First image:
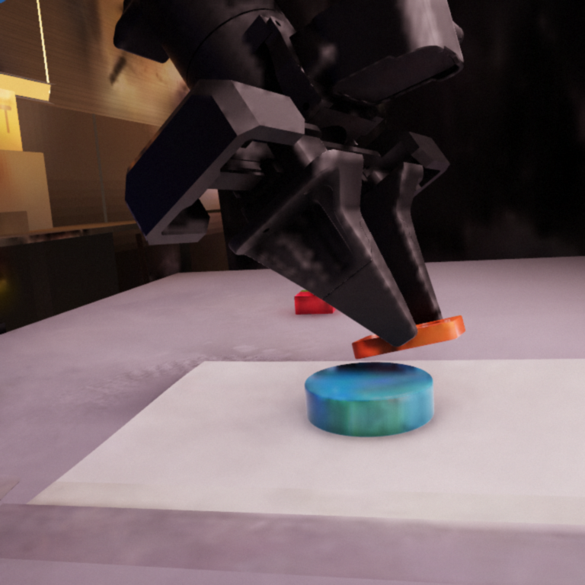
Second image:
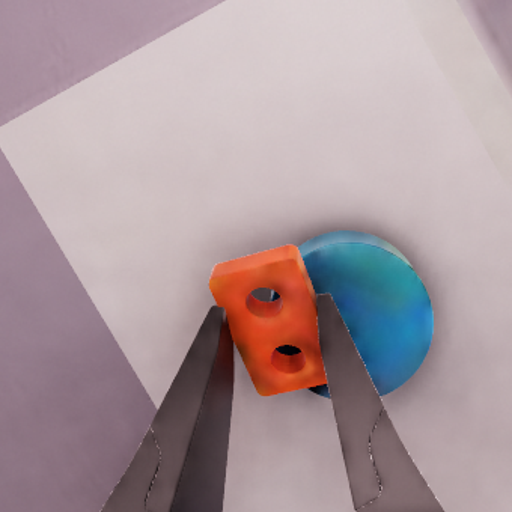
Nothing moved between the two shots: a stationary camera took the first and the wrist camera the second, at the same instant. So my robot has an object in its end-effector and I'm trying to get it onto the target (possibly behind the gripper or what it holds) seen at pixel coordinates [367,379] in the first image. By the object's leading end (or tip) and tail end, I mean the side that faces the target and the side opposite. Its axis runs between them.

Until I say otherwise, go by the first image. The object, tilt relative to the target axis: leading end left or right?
right

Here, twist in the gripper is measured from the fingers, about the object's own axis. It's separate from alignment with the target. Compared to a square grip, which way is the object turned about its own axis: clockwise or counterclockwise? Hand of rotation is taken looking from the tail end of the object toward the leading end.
counterclockwise

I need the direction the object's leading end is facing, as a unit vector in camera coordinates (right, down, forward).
[0.24, 0.97, -0.04]

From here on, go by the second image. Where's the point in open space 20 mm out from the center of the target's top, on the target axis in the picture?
[359, 359]

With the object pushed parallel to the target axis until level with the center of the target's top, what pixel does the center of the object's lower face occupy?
[279, 300]

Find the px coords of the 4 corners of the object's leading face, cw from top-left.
[210, 264], [296, 241], [342, 361], [261, 379]

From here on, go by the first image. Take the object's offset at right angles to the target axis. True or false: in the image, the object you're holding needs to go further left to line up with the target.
True

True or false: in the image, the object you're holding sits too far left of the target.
False

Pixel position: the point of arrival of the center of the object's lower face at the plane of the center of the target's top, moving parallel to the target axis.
[411, 367]

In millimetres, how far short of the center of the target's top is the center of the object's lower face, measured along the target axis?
9.7 mm

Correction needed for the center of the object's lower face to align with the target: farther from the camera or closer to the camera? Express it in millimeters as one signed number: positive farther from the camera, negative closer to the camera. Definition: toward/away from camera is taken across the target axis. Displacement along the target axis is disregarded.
-14.8

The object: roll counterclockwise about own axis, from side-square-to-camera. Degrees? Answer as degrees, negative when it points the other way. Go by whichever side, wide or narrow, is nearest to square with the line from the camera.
-15

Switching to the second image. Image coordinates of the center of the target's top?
[350, 324]

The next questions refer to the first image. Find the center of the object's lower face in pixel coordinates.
[410, 345]

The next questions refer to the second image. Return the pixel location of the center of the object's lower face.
[277, 314]

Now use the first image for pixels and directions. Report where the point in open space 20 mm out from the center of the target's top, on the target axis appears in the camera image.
[365, 331]

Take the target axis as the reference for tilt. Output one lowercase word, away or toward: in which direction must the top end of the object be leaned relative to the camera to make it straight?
toward

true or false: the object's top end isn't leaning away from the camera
false
